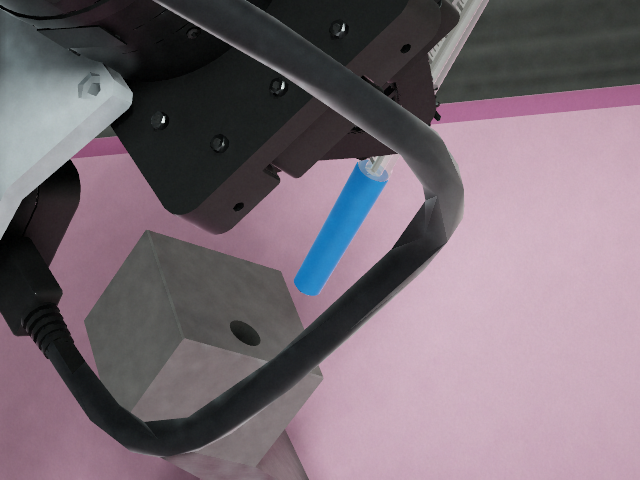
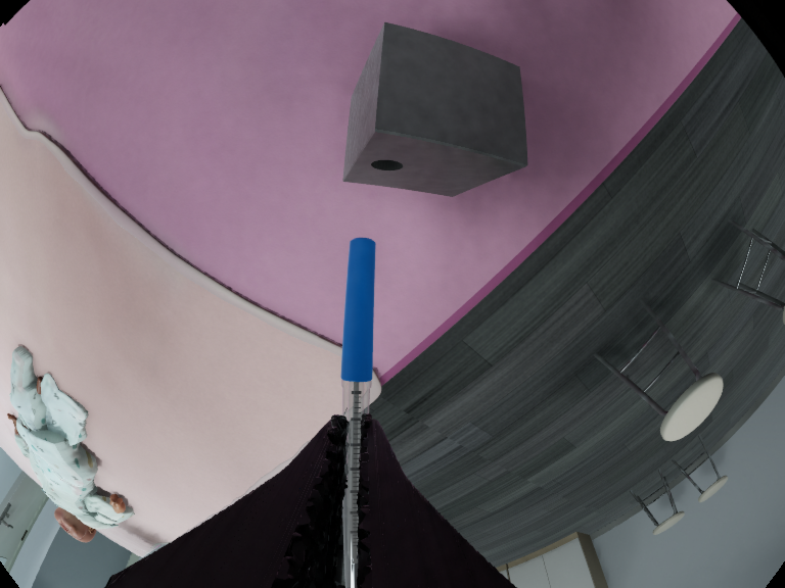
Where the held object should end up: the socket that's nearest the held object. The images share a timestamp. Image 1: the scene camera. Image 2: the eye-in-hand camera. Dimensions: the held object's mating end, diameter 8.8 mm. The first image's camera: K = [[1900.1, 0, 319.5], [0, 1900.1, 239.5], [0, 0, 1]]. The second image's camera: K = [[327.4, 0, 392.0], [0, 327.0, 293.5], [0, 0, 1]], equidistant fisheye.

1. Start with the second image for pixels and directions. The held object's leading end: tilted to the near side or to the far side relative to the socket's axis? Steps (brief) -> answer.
Leading end at [362, 240]
50 mm back along its center line: [355, 409]
If it were straight, that would be at [355, 401]
The difference has a component of 9.4 px to the near side
At about 1.24 px/mm, that's 9.4 / 1.24 = 7.6 mm
Its rear end leans asin(7.6 / 50) = 9° that way, so its leading end points to the far side
So: Far side
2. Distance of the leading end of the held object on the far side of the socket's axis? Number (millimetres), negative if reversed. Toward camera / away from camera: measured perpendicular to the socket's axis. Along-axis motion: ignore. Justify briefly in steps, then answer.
The second image: leading end at [362, 240], socket at [387, 165]
The first image: leading end at [305, 287], socket at [245, 333]
Let g be the gap along the axis, d the offset away from the second image's camera, and s the offset to the right in the second image
s ≈ -5.8 mm
In the second image it looks 22.5 mm out along the axis: 0.94 g + 0.34 d + 0.01 s = 22.5
In the first image it looks 5.7 mm across the axis (right is positive): 0.63 d - 0.78 s = 5.7
Solving: g = 23.3 mm, d = 1.9 mm
So: 1.9
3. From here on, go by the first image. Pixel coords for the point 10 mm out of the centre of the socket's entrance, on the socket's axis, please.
[264, 306]
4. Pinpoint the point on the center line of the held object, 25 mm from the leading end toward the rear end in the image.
[346, 217]
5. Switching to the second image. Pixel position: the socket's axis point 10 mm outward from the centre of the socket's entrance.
[385, 196]
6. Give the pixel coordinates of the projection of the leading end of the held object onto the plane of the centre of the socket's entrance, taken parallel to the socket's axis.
[367, 166]
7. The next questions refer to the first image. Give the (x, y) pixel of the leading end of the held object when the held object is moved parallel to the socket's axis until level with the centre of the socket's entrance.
[259, 349]
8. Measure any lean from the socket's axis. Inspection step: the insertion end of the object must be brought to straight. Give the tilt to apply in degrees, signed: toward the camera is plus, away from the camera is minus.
7°
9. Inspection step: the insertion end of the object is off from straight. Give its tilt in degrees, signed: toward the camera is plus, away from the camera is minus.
-7°
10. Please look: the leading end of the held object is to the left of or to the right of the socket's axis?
Right
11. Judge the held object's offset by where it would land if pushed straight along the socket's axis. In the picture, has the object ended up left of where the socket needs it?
No
